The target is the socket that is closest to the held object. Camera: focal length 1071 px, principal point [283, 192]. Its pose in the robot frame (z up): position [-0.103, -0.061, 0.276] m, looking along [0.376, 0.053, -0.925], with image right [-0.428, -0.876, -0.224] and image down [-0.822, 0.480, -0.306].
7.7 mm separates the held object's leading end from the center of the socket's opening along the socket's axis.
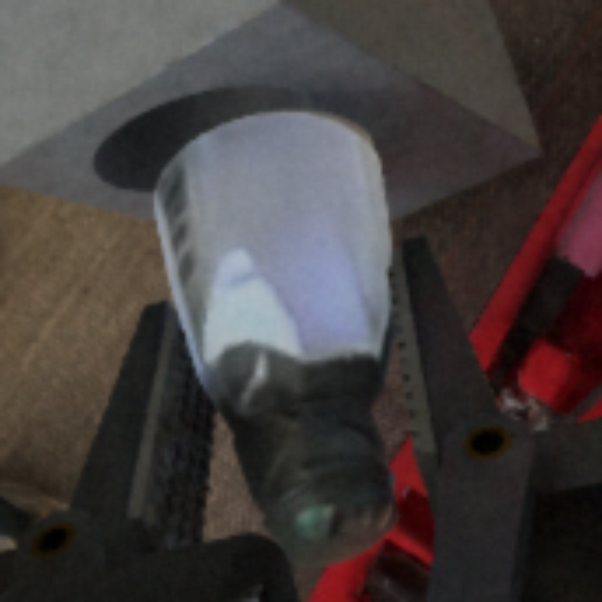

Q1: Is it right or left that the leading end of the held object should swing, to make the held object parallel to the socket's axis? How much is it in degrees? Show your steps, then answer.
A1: Leading end at [262, 166]
50 mm back along its center line: [313, 419]
If it were straight, that would be at [328, 425]
The difference has a component of 14.1 px left
At about 5.88 px/mm, that's 14.1 / 5.88 = 2.4 mm
Its rear end leans asin(2.4 / 50) = 3° that way, so its leading end points right
Final answer: left, 3°
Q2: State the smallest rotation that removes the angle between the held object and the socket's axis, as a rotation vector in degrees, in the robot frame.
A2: [-2, -8, 1]
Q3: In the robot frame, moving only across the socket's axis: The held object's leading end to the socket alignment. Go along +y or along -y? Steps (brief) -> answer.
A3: Move right ≈ -9.6 mm, along [-0.21, -0.96, -0.18]
Move to the far side ≈ 0.2 mm, along [0.04, 0.17, -0.98]
y: -9.6 × -0.96 + 0.2 × 0.17 = 9.2 mm
Final answer: +y
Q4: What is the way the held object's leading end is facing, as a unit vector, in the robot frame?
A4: [0.96, -0.23, -0.14]
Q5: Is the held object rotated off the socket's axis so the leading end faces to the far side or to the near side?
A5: far side
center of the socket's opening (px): [204, 142]
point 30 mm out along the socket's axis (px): [239, 288]
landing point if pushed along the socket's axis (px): [253, 130]
